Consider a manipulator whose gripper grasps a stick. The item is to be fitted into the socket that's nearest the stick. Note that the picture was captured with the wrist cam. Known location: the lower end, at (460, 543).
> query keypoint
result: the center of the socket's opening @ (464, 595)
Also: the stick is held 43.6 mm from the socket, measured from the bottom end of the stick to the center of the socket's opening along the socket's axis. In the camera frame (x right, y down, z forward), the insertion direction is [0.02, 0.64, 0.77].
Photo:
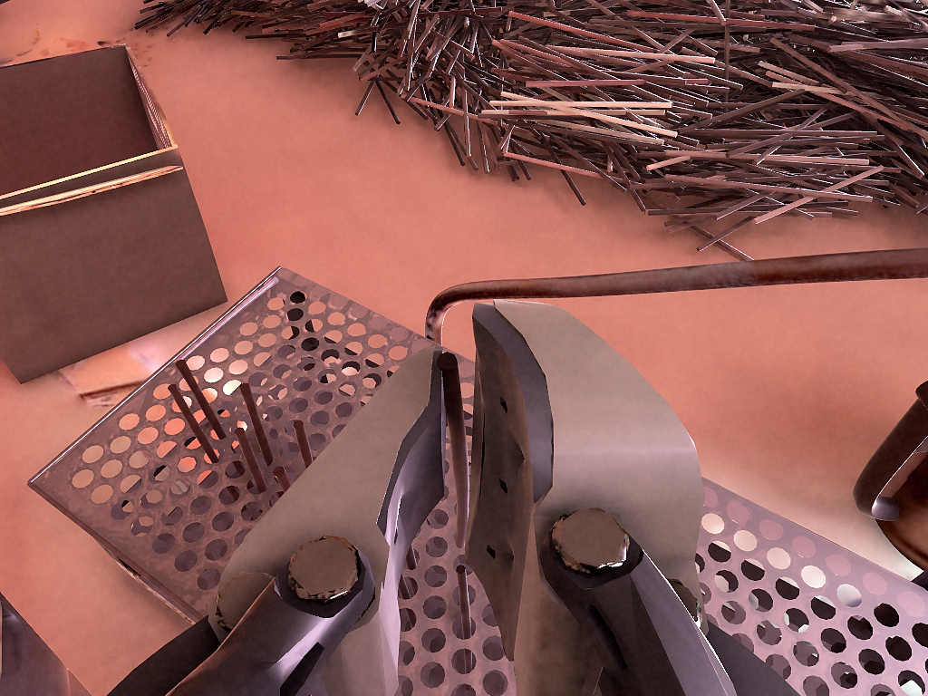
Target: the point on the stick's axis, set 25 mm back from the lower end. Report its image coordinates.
(459, 521)
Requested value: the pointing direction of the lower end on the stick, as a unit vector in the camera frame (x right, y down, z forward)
[0.01, 0.47, 0.88]
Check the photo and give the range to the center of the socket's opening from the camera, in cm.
26.4 cm
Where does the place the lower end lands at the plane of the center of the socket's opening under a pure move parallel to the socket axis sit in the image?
(464, 599)
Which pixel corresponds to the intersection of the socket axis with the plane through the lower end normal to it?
(460, 538)
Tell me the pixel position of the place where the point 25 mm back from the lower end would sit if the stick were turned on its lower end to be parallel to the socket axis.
(458, 502)
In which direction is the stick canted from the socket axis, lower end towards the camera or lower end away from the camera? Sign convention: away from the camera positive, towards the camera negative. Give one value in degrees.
11.8
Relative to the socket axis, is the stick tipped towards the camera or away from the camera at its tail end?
towards
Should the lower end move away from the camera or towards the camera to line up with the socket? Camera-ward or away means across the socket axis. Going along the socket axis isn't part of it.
away
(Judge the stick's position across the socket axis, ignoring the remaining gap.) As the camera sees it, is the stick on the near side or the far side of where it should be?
the near side
